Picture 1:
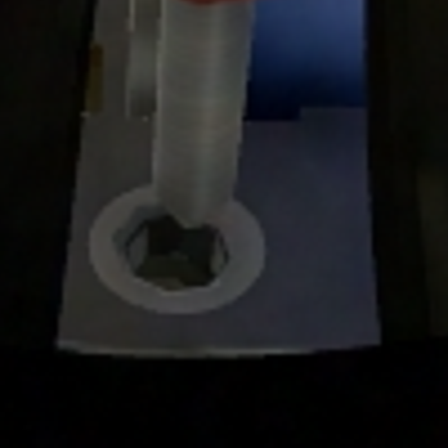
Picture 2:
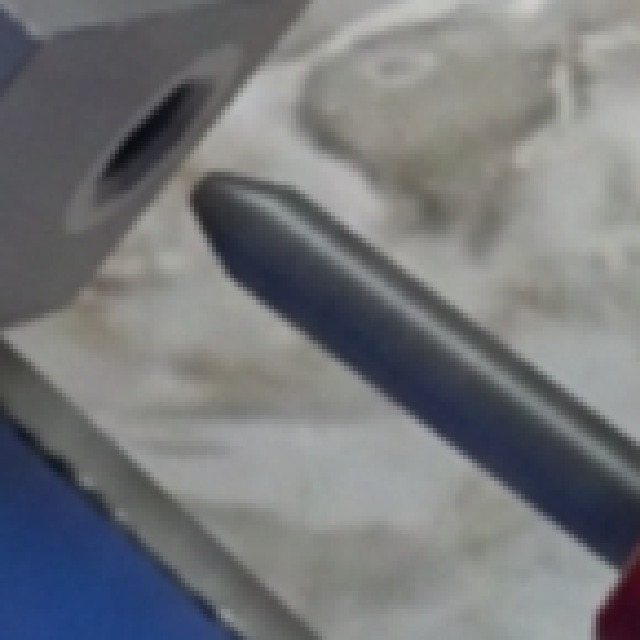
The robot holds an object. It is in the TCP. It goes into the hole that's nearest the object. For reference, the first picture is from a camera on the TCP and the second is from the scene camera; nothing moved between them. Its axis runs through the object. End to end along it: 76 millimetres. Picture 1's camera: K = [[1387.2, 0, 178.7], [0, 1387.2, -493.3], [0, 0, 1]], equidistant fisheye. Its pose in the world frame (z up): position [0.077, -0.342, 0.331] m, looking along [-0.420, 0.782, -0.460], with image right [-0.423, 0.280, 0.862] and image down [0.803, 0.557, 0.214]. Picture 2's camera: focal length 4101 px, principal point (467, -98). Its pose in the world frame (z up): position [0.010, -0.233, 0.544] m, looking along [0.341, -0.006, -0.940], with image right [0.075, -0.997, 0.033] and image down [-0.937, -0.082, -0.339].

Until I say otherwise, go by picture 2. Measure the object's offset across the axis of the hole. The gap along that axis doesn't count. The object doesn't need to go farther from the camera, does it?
Yes, it does.
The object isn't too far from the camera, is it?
No, it isn't.
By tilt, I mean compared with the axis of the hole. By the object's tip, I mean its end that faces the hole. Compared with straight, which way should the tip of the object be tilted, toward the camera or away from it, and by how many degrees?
Toward the camera, 2°
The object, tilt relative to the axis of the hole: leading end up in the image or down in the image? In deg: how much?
down, 6 deg
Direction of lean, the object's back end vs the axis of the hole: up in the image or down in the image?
up
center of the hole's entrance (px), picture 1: (177, 245)
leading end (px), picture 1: (191, 216)
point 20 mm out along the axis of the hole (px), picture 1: (188, 96)
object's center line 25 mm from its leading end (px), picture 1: (205, 35)
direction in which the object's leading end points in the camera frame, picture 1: [-0.04, 0.90, 0.44]
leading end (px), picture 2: (199, 186)
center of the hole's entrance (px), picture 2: (152, 138)
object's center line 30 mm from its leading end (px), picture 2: (578, 470)
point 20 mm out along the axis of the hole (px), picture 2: (381, 349)
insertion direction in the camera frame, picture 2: [-0.73, -0.65, 0.21]
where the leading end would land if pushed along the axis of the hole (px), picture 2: (148, 138)
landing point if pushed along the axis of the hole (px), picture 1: (188, 247)
